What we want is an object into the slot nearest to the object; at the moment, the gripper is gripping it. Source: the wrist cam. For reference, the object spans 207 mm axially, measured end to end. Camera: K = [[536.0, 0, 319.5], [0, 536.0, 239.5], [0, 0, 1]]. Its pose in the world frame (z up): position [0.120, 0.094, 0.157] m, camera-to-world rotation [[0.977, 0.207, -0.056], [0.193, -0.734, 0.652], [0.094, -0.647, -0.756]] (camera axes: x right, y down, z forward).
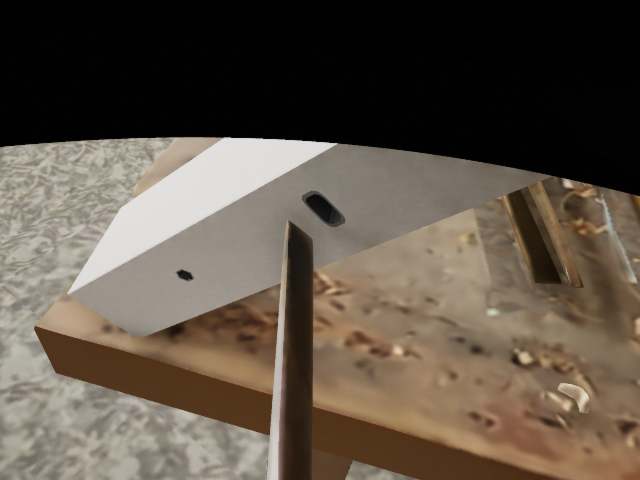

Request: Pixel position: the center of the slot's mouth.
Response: (323, 209)
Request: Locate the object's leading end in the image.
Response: (300, 229)
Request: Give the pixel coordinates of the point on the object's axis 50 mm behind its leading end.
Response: (291, 436)
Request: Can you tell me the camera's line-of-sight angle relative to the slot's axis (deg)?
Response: 46 degrees
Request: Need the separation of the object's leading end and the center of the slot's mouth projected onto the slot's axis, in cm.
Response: 0.8 cm
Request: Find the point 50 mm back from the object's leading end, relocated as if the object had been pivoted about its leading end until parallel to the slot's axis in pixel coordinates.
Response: (239, 430)
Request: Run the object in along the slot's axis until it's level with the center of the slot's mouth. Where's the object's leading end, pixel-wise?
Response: (306, 206)
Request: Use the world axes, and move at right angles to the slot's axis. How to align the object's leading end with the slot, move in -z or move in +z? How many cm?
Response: 0.0 cm
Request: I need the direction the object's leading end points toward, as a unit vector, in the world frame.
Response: [-0.19, 0.98, -0.01]
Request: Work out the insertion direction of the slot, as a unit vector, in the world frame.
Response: [0.00, 1.00, 0.00]
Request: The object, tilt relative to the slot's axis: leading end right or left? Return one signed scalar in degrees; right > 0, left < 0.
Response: -11
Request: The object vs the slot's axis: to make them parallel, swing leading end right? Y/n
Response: yes
